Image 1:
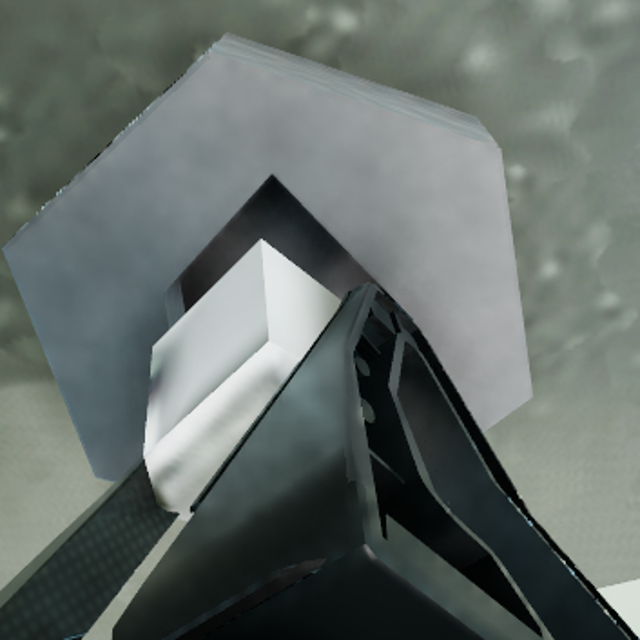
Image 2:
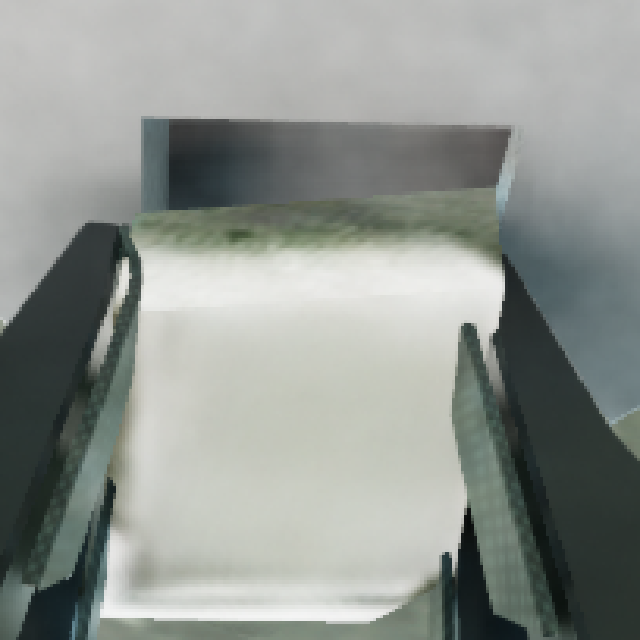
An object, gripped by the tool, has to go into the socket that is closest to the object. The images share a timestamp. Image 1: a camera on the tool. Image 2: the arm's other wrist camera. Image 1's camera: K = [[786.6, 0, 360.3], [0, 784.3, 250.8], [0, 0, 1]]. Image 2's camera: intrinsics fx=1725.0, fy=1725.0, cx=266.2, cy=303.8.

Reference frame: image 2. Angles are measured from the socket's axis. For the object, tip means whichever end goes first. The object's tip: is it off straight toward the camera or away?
Away, by 16.7°.
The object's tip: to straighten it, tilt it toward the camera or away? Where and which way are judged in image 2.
Toward, by 16.7°.
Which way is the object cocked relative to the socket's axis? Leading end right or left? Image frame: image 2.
left
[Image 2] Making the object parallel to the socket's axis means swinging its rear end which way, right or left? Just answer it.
left
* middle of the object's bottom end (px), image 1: x=275, y=365
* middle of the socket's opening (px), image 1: x=281, y=328
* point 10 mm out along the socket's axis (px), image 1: x=278, y=357
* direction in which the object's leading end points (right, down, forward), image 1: [-0.15, -0.62, 0.77]
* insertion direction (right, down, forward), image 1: [-0.04, -0.39, 0.92]
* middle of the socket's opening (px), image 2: x=314, y=244
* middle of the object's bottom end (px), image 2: x=296, y=342
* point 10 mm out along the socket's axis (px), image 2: x=298, y=319
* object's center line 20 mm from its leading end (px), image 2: x=286, y=477
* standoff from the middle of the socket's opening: 1.3 cm
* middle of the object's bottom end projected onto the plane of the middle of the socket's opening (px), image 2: x=317, y=246
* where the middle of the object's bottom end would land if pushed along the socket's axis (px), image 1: x=279, y=327
